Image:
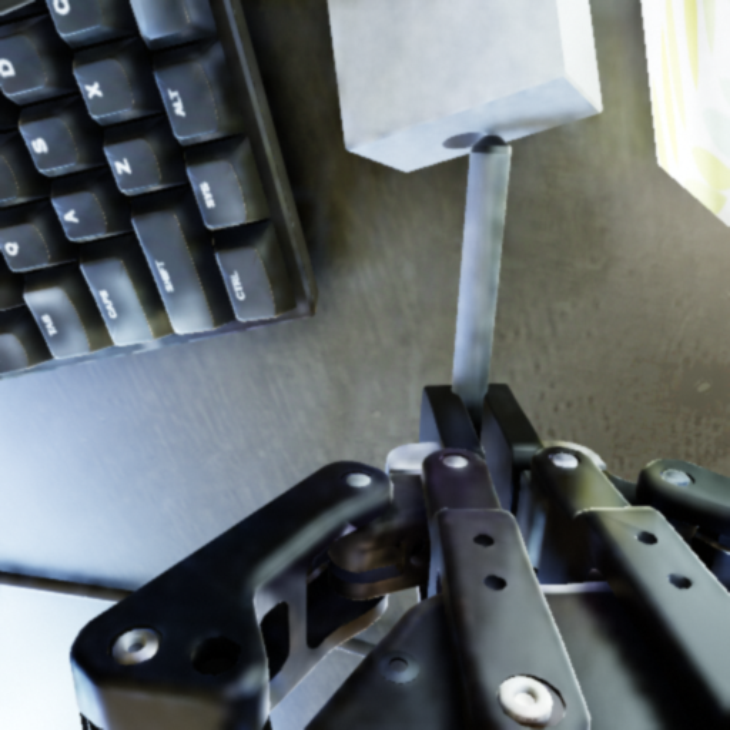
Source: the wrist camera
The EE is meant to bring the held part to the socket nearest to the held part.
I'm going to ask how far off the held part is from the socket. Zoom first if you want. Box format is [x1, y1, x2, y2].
[400, 50, 600, 250]
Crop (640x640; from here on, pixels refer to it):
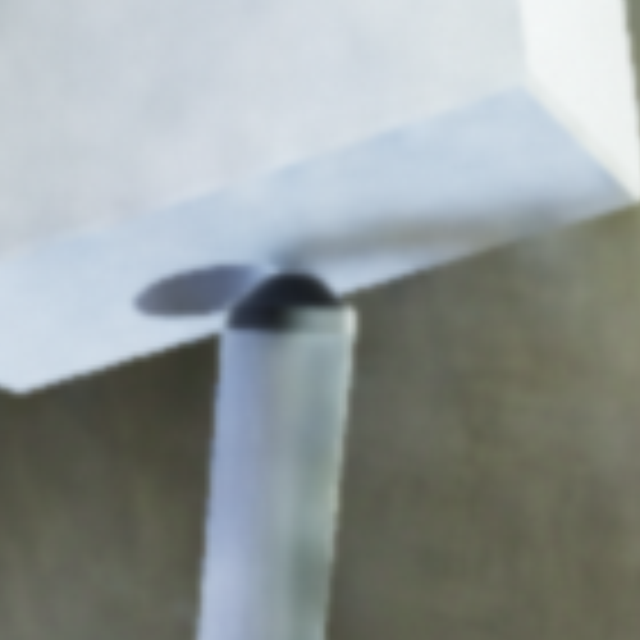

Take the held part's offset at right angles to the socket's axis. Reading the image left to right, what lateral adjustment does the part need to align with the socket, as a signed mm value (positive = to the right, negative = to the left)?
-5.7 mm

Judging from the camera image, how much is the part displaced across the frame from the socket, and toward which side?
5.7 mm toward the right
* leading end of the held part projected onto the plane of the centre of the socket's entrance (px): (290, 248)
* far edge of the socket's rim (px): (211, 314)
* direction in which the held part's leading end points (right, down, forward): [0.03, -0.94, -0.34]
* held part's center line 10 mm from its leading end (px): (279, 428)

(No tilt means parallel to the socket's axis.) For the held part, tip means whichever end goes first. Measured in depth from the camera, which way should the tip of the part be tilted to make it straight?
Away from the camera

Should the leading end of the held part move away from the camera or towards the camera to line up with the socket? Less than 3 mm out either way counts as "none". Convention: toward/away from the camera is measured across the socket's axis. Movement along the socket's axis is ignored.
away

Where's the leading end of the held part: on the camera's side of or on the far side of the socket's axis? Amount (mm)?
5.5 mm to the camera's side

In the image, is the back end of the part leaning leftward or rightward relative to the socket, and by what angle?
Leftward, 12.2°
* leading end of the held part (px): (293, 270)
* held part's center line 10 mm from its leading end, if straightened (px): (312, 421)
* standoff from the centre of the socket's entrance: 1.4 mm
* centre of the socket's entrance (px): (207, 291)
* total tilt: 22.7°
